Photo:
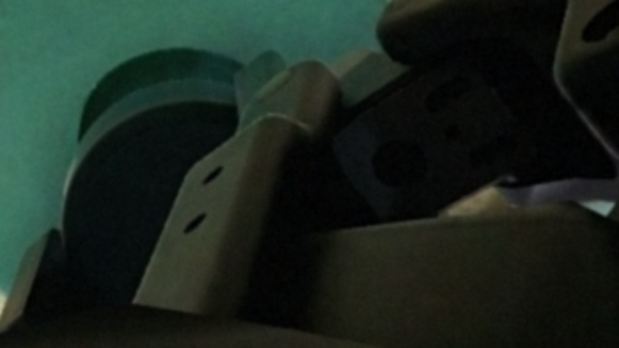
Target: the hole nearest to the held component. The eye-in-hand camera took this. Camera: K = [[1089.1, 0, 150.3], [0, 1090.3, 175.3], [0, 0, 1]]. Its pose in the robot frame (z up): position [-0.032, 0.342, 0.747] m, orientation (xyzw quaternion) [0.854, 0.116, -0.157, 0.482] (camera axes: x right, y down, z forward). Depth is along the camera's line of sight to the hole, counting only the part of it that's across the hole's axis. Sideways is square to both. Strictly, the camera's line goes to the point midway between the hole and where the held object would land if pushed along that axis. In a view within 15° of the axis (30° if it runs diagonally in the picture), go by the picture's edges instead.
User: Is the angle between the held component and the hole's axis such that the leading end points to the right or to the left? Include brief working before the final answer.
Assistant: Leading end at (189, 198)
10 mm back along its center line: (192, 222)
If it were straight, that would be at (179, 221)
The difference has a component of 12.6 px to the right
At about 6.47 px/mm, that's 12.6 / 6.47 = 1.9 mm
Its tail end leans asin(1.9 / 10) = 11° that way, so its leading end points to the left
So: Left
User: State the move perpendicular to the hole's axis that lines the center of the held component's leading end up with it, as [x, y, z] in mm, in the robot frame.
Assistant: [-2.5, 1.3, -0.8]
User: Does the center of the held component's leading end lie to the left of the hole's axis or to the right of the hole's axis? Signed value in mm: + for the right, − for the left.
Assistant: 2.7
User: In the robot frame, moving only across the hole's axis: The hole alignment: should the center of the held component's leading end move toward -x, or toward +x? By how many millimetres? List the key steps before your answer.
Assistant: Move to the right ≈ -2.7 mm, along [0.99, -0.14, -0.01]
Move away from the viewer ≈ -1.2 mm, along [-0.10, -0.77, 0.63]
x: -2.7 × 0.99 + -1.2 × -0.1 = -2.6 mm
So: 2.6 mm -x
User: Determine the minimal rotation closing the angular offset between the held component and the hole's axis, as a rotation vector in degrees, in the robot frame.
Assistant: [3, -9, 7]
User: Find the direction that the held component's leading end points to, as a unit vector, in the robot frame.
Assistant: [-0.29, -0.63, -0.72]
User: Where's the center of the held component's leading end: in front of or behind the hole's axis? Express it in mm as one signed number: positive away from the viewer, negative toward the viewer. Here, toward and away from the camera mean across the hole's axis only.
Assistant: 1.2
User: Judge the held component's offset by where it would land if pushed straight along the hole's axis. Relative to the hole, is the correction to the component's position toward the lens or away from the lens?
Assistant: Toward the lens
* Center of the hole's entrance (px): (184, 168)
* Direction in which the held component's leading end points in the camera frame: [-0.02, -0.35, 0.94]
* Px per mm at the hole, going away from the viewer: 5.5
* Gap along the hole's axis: 8.3 mm
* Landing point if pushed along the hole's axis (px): (196, 181)
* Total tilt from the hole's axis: 12 degrees
